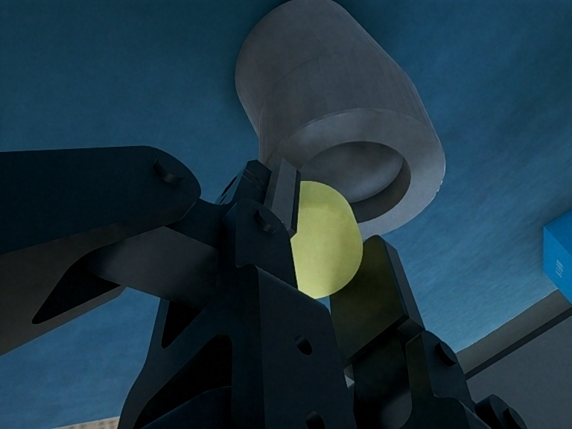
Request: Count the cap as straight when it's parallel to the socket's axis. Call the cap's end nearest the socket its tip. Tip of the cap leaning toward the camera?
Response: No
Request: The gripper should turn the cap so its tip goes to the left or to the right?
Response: So the tip goes to the right.
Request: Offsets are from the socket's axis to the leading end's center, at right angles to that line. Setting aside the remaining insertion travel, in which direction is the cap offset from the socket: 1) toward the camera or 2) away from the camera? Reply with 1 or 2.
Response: 2
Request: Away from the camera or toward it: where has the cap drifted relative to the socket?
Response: Away from it
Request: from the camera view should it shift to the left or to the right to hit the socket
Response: to the right
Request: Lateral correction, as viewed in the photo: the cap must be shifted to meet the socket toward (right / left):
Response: Right
